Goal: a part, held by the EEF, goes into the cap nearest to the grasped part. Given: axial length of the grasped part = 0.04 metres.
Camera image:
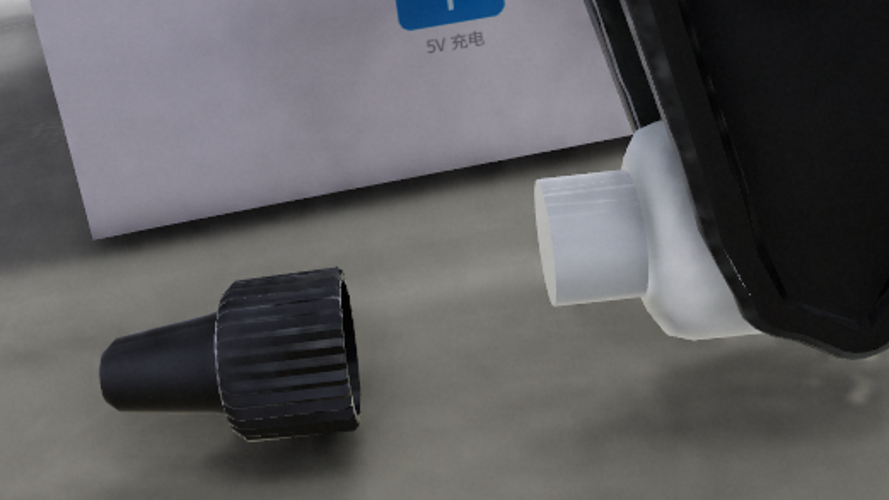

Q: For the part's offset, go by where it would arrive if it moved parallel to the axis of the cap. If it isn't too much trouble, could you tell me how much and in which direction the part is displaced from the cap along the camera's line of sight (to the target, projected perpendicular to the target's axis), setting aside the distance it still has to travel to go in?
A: 3 mm toward the camera
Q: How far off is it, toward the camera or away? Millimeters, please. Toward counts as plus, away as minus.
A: +3 mm
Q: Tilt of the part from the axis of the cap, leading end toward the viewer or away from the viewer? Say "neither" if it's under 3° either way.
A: neither
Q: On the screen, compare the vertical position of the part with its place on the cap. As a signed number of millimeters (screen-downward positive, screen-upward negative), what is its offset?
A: -7 mm
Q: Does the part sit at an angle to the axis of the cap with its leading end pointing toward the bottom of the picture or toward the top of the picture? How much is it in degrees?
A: up, 1°
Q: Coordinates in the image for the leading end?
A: [544, 242]
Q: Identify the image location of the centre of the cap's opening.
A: [350, 346]
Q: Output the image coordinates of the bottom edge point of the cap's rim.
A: [358, 415]
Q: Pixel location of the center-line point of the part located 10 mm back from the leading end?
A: [652, 230]
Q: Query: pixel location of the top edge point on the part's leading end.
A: [536, 179]
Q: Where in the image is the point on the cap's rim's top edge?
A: [342, 278]
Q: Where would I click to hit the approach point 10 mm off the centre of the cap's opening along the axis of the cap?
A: [454, 333]
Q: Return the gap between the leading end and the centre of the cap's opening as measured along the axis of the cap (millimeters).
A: 20 mm
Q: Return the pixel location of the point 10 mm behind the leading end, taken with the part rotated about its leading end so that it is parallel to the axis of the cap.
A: [651, 229]
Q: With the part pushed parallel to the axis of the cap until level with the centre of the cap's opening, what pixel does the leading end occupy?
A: [338, 268]
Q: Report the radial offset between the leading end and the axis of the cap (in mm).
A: 8 mm
